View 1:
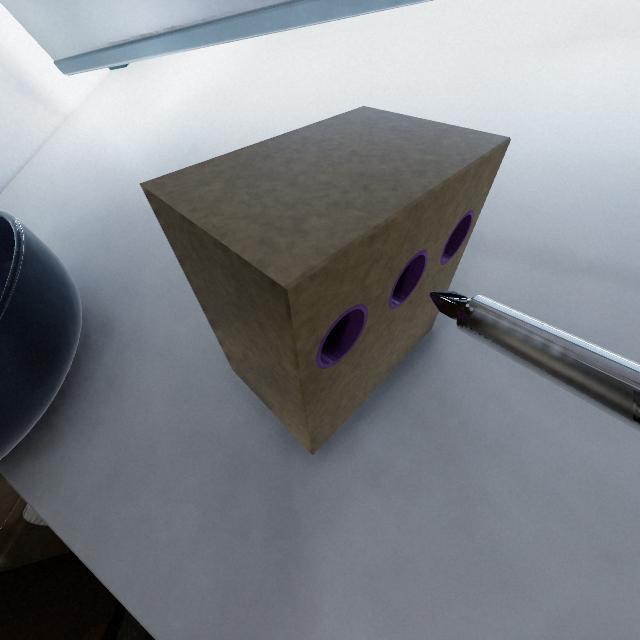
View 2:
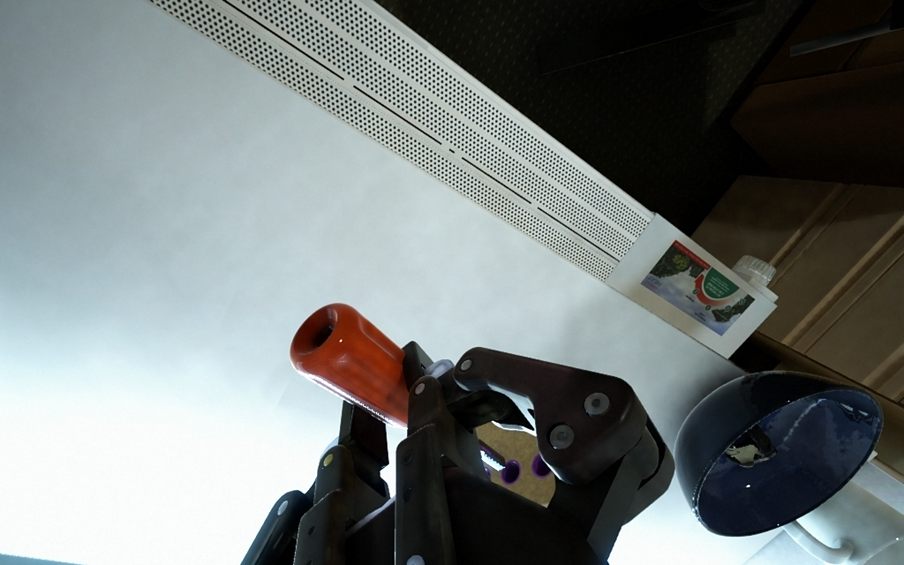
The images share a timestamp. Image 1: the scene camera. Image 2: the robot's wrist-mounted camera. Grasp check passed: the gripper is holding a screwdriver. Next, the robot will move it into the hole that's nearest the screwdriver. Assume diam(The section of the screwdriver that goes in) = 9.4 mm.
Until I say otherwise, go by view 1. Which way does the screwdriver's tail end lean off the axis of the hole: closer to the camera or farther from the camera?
closer
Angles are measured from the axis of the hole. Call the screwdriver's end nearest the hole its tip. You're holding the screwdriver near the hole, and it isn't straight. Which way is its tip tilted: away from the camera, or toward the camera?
away
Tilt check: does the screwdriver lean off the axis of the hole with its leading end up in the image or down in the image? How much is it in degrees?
down, 2°
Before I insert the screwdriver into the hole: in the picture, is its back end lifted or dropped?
Lifted
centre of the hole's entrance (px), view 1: (408, 280)
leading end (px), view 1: (430, 293)
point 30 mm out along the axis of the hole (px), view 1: (526, 343)
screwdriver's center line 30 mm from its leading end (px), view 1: (560, 358)
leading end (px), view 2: (505, 466)
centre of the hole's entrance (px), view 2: (510, 472)
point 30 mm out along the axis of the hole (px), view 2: (486, 451)
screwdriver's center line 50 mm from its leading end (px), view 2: (475, 445)
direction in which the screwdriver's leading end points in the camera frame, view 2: [0.47, 0.61, 0.63]
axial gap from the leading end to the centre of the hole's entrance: 6.5 mm
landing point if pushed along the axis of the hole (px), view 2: (510, 470)
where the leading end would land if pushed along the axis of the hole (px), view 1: (409, 282)
